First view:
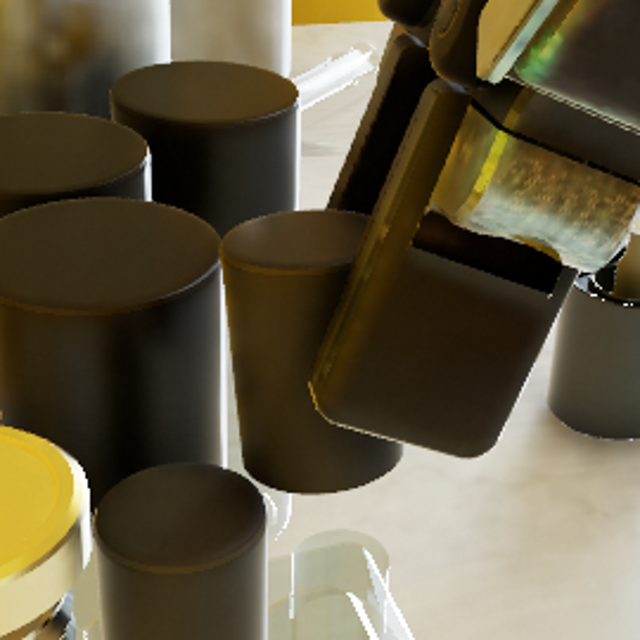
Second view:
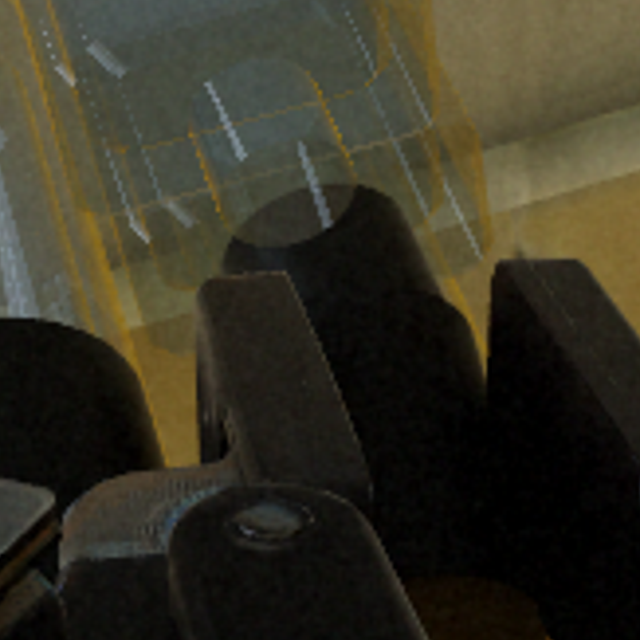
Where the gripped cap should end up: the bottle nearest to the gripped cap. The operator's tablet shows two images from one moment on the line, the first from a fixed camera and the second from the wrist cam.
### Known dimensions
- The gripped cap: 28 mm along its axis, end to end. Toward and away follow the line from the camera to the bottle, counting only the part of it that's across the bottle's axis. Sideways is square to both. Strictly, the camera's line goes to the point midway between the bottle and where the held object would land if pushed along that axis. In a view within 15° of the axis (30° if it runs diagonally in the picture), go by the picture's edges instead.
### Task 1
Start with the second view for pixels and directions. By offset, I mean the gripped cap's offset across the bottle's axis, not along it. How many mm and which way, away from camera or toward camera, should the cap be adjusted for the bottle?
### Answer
3 mm toward the camera.
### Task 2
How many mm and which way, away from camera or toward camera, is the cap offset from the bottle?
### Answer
3 mm away from the camera.
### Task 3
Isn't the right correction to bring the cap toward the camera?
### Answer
Yes
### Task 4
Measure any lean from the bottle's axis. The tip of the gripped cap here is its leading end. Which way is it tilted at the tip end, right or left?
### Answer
right
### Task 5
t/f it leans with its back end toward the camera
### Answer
false
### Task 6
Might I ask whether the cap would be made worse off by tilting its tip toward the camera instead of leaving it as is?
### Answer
Yes
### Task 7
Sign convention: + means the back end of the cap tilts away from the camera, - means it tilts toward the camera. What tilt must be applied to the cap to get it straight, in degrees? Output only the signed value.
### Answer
-2
